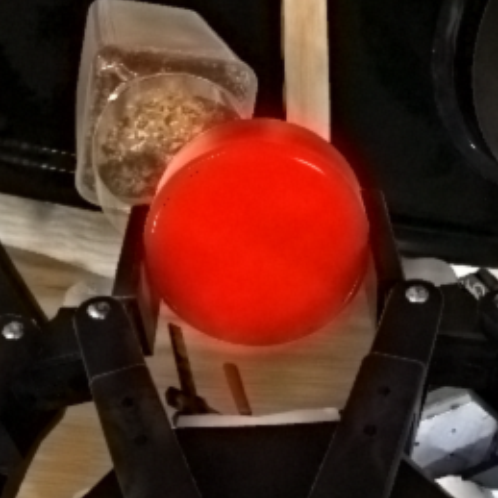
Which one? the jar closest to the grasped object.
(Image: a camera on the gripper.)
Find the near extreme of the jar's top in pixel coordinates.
(146, 101)
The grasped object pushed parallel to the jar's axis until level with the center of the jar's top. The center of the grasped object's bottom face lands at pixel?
(238, 181)
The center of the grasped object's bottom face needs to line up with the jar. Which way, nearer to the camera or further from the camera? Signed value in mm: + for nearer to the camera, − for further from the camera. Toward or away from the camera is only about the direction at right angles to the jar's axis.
9
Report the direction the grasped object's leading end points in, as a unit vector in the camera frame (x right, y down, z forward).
[0.03, -0.22, 0.97]
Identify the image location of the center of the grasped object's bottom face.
(258, 219)
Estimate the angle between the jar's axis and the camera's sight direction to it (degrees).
25
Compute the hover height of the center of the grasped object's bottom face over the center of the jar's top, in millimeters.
25
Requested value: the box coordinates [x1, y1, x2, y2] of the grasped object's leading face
[154, 118, 363, 309]
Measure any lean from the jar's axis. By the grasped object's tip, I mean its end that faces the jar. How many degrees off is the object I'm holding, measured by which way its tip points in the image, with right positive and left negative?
13°
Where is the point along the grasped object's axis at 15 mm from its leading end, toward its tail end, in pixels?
(257, 242)
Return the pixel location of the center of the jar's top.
(179, 176)
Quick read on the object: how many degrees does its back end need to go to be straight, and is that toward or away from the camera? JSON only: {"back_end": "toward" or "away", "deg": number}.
{"back_end": "away", "deg": 10}
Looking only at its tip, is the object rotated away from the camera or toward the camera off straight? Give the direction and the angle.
Away from the camera, 10°
